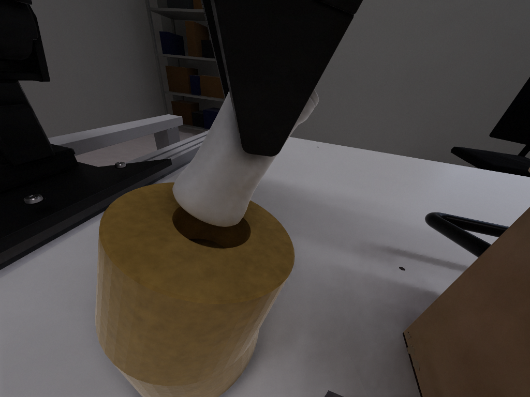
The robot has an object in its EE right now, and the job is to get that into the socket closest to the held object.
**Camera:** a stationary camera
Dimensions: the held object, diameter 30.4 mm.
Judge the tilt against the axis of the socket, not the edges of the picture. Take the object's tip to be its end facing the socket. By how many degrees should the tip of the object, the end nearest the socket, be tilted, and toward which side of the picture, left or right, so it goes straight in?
13° to the right
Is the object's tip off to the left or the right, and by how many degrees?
The left, 13°
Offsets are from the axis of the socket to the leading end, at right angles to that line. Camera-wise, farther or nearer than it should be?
Farther
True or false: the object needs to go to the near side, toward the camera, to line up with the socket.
True
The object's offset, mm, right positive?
-4 mm
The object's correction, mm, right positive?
4 mm
